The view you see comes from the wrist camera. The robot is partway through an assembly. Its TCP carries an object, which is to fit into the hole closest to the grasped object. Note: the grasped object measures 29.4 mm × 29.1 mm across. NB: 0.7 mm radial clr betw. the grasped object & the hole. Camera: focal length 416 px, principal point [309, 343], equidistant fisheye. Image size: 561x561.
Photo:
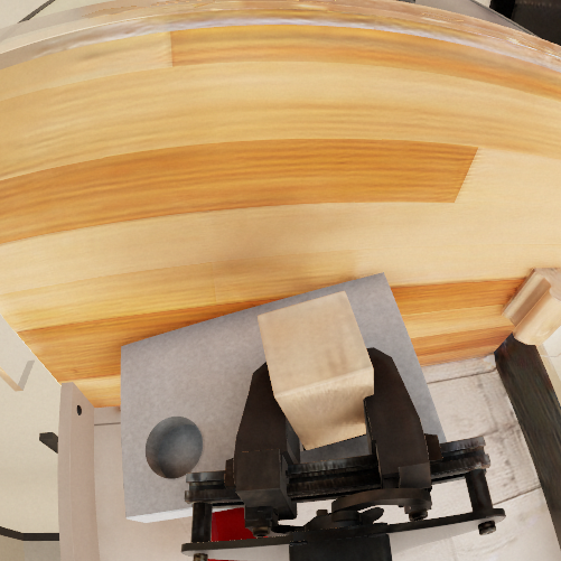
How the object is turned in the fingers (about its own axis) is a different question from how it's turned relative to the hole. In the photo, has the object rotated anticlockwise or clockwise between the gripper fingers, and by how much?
It has rotated 9° anticlockwise between the fingers.

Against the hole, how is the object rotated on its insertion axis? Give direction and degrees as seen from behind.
Anticlockwise 2°

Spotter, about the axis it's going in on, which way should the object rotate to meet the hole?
Clockwise

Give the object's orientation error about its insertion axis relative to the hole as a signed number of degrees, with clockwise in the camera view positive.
-2°

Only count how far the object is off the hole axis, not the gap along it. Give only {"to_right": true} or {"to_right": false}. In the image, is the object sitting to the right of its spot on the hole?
{"to_right": true}

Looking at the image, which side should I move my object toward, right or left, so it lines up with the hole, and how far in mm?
Left, 1.8 mm

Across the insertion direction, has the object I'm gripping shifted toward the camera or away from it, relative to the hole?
It has shifted toward the camera.

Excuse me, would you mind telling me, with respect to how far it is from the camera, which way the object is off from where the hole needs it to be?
Too near the camera
